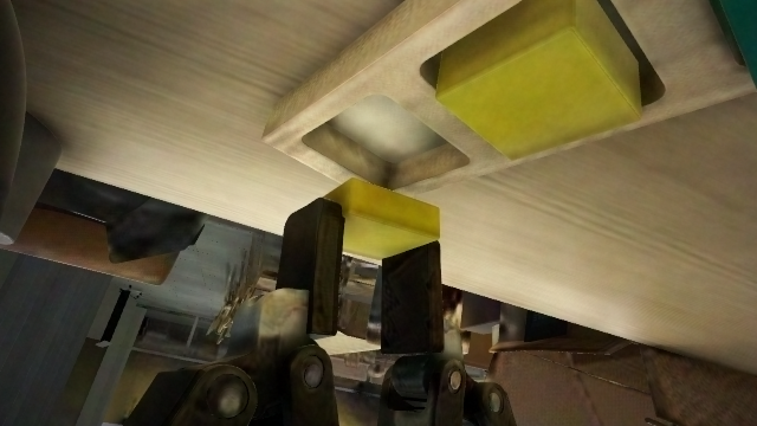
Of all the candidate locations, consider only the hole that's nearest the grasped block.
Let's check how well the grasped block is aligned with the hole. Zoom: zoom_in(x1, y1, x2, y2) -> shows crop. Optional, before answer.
zoom_in(190, 0, 520, 330)
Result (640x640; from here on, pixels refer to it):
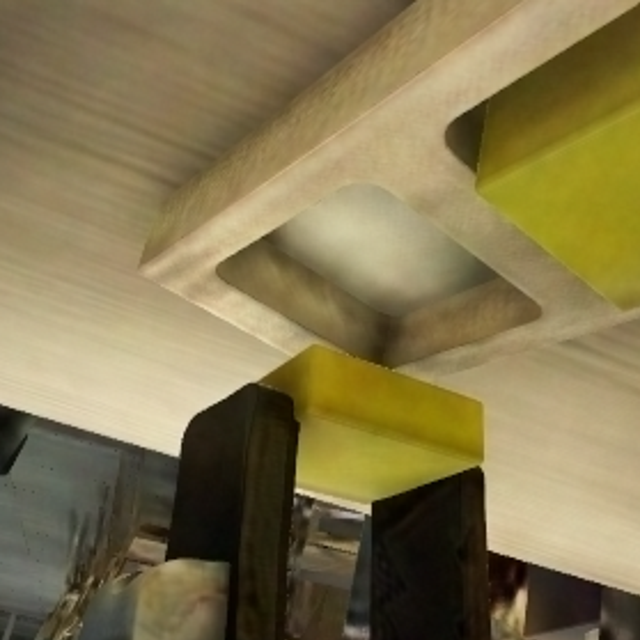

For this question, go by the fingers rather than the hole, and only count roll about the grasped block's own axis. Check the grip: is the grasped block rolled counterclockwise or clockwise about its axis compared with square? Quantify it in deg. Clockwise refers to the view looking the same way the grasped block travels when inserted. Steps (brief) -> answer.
Across its leading end, its midline runs from (258, 376) to (423, 427)
Square in the fingers, that would run from (263, 373) to (417, 429)
So it's rolled about 5° counterclockwise
=> counterclockwise, 5 degrees

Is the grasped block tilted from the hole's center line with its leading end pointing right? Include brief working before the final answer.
Leading end at (346, 403)
10 mm back along its center line: (342, 461)
If it were straight, that would be at (334, 459)
The difference has a component of 8.6 px right
At about 6.27 px/mm, that's 8.6 / 6.27 = 1.4 mm
Its rear end leans asin(1.4 / 10) = 8° that way, so its leading end points left
=> no

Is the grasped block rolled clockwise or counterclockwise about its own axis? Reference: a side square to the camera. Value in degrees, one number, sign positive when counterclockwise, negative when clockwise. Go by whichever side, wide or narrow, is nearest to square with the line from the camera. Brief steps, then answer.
Across its leading end, its midline runs from (258, 376) to (423, 427)
Square to the camera, that would run from (246, 397) to (444, 409)
So it's rolled about 33° clockwise
=> -33

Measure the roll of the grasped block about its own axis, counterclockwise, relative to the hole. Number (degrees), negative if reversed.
6

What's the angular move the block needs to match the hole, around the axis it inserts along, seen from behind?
6 degrees clockwise

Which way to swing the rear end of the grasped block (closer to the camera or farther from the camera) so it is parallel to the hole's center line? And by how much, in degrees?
0 degrees

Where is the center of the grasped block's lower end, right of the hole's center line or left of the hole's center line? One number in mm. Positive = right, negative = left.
-1.0

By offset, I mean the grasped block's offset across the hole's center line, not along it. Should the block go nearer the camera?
Yes

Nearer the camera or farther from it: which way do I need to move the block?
Nearer the camera.
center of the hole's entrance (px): (375, 292)
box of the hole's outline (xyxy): [205, 173, 553, 373]
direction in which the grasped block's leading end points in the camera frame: [0.04, -0.92, 0.38]
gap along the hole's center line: 14.5 mm
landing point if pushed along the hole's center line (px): (362, 327)
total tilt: 8 degrees
